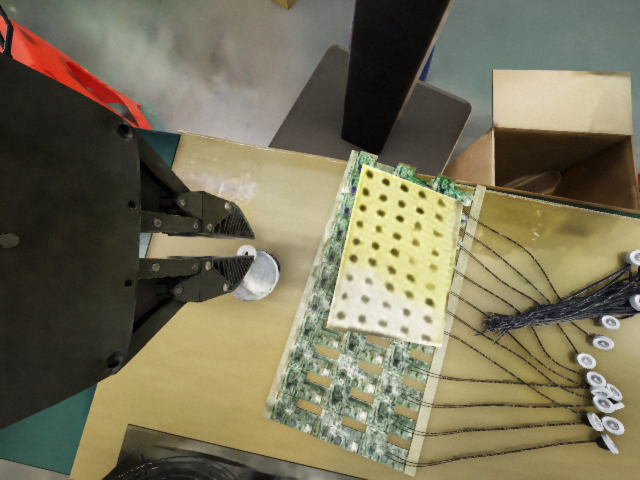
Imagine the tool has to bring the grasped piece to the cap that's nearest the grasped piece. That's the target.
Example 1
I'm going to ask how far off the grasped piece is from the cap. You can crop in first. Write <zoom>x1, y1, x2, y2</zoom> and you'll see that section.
<zoom>170, 160, 310, 300</zoom>
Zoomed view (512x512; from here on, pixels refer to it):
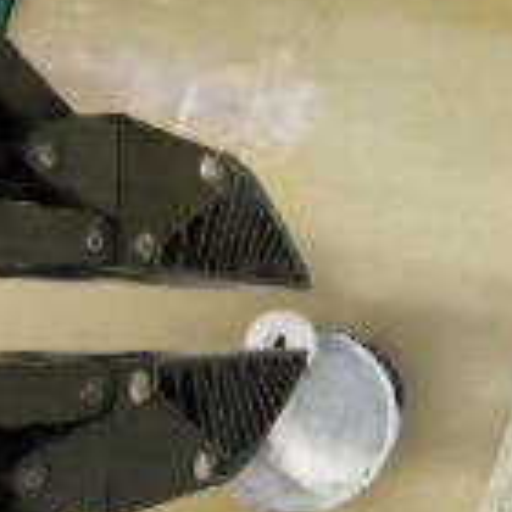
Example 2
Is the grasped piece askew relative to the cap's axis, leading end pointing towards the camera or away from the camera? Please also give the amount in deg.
Can't tell exactly from this view: somewhere between 42° towards and 2° towards. A closer look or another angle would help.
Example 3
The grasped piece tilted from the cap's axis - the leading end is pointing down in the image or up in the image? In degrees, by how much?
Unclear from this view: probably between 23° up and 17° down. I'd look again from closer, or from another side.
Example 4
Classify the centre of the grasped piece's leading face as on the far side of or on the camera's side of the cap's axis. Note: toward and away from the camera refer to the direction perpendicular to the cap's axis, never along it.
far side
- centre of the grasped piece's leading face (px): (285, 345)
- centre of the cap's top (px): (292, 418)
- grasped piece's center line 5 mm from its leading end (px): (274, 343)
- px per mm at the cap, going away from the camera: 4.1
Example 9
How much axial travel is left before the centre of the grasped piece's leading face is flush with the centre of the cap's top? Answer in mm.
Unclear from this far: about 0 to 17 mm. A closer look would settle it.
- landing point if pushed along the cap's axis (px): (293, 347)
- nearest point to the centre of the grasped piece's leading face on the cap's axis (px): (284, 419)
